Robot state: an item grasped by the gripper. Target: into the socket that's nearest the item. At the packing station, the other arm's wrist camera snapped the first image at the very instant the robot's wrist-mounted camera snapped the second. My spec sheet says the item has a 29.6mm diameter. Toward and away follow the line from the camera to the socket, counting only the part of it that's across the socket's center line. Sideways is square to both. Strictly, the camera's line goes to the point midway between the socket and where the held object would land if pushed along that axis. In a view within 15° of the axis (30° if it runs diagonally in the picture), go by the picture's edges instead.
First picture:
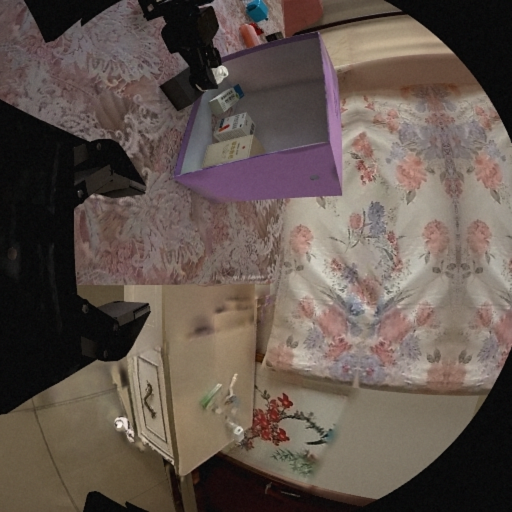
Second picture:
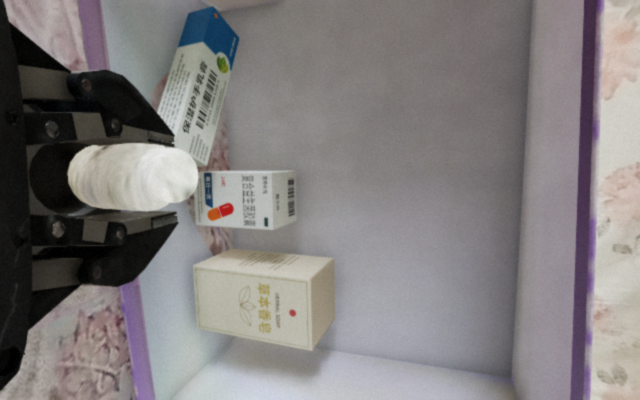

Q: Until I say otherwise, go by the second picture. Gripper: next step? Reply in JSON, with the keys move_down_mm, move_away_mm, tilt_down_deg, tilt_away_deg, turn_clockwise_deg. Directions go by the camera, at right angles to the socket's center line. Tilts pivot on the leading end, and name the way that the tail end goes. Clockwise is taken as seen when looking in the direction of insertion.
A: {"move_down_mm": 0.1, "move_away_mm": -9.5, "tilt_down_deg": 1, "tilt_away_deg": 5, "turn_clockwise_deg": 0}
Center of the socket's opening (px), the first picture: (196, 82)
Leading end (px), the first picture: (200, 84)
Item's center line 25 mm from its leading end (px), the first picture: (211, 78)
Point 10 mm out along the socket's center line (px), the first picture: (200, 79)
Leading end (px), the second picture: (100, 176)
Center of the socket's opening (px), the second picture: (75, 176)
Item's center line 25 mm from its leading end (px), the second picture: (132, 176)
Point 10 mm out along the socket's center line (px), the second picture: (88, 176)
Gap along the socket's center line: 3.4 mm
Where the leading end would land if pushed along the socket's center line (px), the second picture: (96, 176)
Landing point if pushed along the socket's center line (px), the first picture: (199, 85)
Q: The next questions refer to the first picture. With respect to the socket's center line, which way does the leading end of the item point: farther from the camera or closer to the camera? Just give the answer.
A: Farther
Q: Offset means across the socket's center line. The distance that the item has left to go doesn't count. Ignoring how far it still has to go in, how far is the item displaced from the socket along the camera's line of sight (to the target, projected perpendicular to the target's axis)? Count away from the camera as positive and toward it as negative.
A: +3.8 mm
